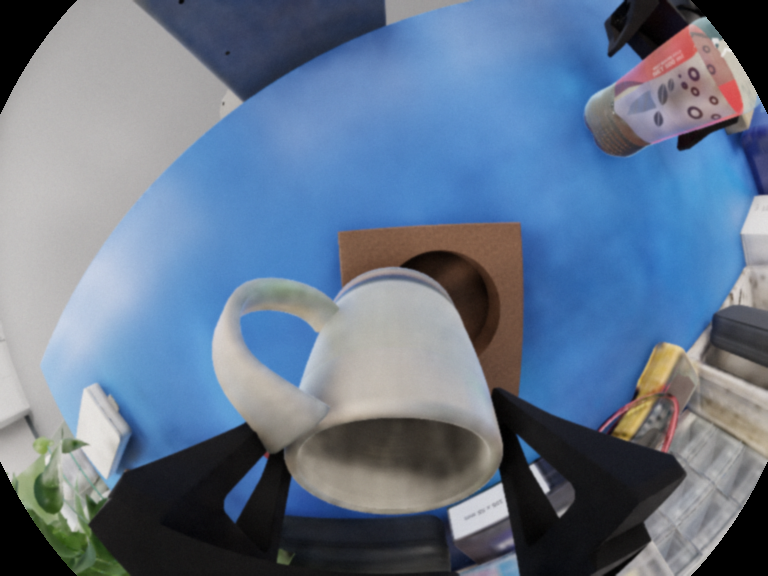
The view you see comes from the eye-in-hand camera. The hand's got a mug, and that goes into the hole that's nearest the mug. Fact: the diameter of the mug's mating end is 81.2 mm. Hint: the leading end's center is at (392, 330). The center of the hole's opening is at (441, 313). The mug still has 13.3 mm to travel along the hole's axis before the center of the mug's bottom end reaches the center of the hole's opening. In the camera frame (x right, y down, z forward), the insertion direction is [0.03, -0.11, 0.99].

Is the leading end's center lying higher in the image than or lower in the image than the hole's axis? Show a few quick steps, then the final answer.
Leading end at (392, 330), hole at (441, 313)
Gap along the axis ≈ 13.3 mm
Pushed straight in, it lands at (392, 325)
Its miss has a component of 11.5 px toward the bottom of the picture
Scale that way ≈ 1.49 px/mm
Offset = 11.5 / 1.49 = 7.7 mm
So: Lower
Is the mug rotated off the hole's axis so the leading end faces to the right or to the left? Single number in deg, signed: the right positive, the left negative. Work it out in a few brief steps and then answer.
Leading end at (392, 330)
50 mm back along its center line: (395, 382)
If it were straight, that would be at (392, 358)
The difference has a component of 3.0 px to the right
At about 2.2 px/mm, that's 3.0 / 2.2 = 1.4 mm
Its back end leans asin(1.4 / 50) = 2° that way, so its leading end points to the left
So: -2
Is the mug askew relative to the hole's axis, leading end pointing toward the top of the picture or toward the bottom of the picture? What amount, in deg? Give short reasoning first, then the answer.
Leading end at (392, 330)
50 mm back along its center line: (395, 382)
If it were straight, that would be at (392, 358)
The difference has a component of 25.6 px toward the bottom of the picture
At about 2.0 px/mm, that's 25.6 / 2.0 = 12.8 mm
Its back end leans asin(12.8 / 50) = 15° that way, so its leading end points toward the top of the picture
So: 15° up
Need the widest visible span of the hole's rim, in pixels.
123
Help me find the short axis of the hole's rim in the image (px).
119
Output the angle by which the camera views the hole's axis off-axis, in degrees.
15
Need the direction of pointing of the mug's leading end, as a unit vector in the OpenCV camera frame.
[0.01, -0.36, 0.93]
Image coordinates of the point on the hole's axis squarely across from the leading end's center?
(445, 317)
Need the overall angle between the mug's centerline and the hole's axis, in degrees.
15
